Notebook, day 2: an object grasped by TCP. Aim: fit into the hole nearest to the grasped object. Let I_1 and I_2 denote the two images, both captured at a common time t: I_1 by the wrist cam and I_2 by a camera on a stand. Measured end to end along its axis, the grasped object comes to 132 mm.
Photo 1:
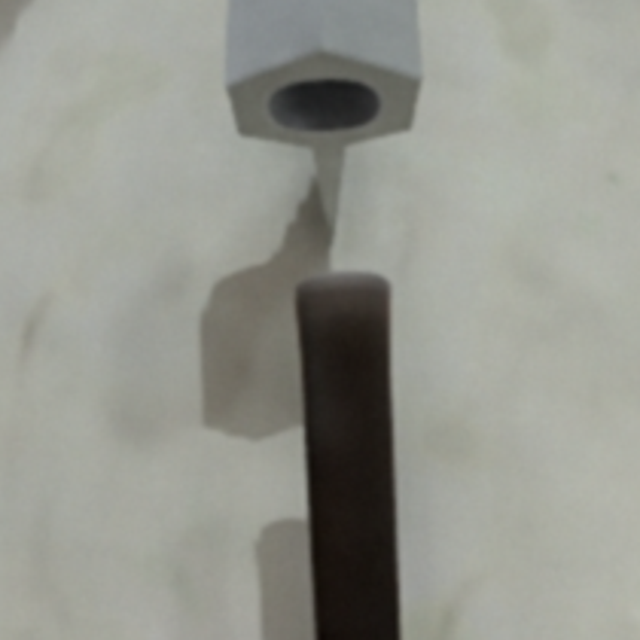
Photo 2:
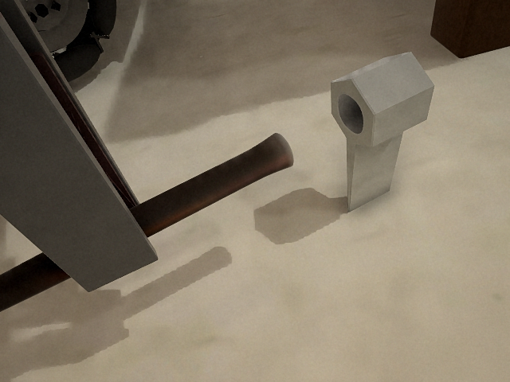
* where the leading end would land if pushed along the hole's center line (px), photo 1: (337, 106)
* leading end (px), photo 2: (286, 147)
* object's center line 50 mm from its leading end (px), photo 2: (141, 221)
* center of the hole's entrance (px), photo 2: (350, 114)
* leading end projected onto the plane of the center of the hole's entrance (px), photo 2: (353, 116)

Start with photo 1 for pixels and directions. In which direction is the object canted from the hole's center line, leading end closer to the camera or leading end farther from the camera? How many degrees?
closer, 1°
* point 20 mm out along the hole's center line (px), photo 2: (298, 138)
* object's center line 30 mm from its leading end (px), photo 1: (353, 525)
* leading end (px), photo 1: (342, 279)
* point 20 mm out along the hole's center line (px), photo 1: (327, 241)
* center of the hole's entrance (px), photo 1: (324, 106)
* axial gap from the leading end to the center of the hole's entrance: 25 mm

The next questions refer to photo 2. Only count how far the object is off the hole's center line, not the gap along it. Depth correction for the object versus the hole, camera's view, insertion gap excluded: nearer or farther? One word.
farther

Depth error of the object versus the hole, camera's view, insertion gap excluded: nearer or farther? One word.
nearer
